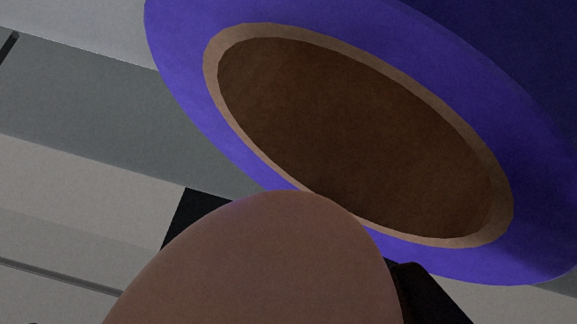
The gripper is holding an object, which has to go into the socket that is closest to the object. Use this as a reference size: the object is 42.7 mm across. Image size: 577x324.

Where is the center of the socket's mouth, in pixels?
(348, 147)
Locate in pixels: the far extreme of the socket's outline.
(318, 195)
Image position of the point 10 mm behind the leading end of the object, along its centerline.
(295, 262)
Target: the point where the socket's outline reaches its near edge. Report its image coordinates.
(390, 77)
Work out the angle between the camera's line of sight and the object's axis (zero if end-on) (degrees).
71.7
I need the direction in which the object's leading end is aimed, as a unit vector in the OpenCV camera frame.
[0.35, -0.86, 0.37]
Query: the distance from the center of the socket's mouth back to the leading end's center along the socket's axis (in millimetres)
9.4
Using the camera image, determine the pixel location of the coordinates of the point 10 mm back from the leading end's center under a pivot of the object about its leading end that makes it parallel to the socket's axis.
(285, 256)
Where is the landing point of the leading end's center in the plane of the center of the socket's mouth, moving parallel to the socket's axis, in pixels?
(350, 150)
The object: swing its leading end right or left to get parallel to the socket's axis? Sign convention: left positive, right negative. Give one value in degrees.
-10.0
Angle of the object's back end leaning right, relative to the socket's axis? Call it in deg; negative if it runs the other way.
+10.0
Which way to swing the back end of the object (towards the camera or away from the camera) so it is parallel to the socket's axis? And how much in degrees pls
2.7° towards
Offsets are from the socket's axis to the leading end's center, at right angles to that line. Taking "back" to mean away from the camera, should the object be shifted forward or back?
forward
